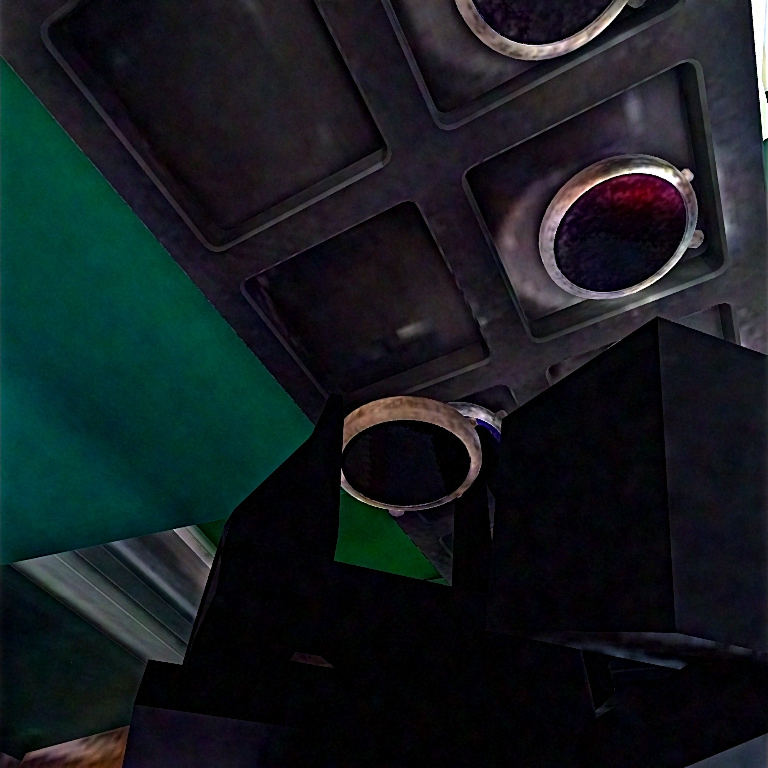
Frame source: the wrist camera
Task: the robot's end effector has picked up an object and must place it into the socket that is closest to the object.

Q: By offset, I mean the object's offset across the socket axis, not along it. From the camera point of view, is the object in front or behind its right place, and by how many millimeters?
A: Behind, 21.3 mm
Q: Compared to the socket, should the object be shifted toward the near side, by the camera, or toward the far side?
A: Toward the near side, 21.3 mm.
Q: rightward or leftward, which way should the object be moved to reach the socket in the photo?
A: leftward
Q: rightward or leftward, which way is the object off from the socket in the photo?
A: rightward
